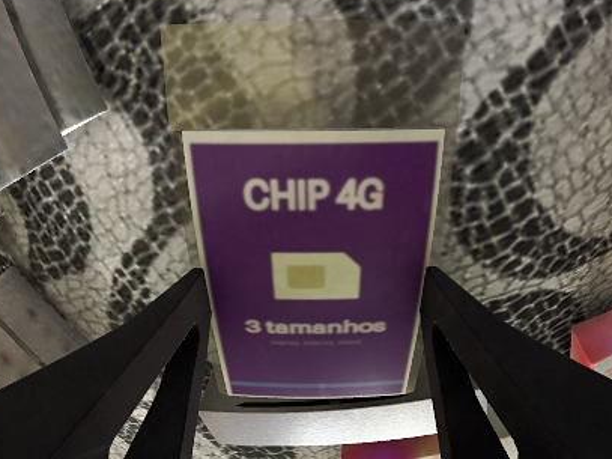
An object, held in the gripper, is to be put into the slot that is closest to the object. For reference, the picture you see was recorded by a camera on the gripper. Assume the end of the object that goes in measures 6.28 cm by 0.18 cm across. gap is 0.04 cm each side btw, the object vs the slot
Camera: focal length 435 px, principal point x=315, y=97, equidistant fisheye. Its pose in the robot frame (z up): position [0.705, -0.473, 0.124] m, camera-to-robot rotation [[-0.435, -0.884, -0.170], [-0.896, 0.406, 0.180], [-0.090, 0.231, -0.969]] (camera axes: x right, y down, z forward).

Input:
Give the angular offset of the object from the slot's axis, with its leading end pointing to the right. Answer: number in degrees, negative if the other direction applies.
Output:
-11.1
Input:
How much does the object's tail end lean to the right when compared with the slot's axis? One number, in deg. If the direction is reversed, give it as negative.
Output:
11.1
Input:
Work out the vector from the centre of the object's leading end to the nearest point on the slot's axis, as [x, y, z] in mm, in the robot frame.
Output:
[0.8, 3.5, -8.7]
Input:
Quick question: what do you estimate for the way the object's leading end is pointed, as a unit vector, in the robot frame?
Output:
[-0.90, 0.43, -0.04]
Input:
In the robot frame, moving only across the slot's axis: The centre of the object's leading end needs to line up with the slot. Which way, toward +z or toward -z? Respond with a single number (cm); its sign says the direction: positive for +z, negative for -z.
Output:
-0.87
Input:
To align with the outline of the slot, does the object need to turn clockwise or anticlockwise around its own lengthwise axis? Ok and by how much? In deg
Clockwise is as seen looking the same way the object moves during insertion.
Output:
Clockwise, 5.1°
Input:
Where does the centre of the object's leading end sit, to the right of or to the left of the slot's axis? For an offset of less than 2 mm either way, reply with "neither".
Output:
neither
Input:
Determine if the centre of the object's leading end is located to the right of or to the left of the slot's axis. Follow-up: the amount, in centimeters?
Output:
Right, 0.02 cm
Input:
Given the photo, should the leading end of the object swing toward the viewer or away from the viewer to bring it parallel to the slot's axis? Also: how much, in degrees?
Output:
Toward, 6.7°
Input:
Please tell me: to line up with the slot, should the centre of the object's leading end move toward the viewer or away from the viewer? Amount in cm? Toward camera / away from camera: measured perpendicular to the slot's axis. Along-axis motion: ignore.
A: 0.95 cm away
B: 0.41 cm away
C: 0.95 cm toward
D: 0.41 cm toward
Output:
A
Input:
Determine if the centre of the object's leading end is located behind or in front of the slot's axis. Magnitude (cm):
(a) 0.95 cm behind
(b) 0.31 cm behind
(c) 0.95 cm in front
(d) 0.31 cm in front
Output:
c
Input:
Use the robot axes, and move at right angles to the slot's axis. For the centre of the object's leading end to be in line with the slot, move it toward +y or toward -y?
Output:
+y
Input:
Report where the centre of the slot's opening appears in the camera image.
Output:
x=318, y=403
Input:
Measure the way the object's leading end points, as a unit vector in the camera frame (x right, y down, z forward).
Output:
[0.01, 0.96, 0.27]
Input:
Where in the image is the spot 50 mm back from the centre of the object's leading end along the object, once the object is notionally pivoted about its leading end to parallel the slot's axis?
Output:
x=273, y=280
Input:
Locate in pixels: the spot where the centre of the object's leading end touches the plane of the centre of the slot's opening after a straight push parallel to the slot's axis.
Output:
x=326, y=421
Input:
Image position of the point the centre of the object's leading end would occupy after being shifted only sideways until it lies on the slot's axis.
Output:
x=308, y=377
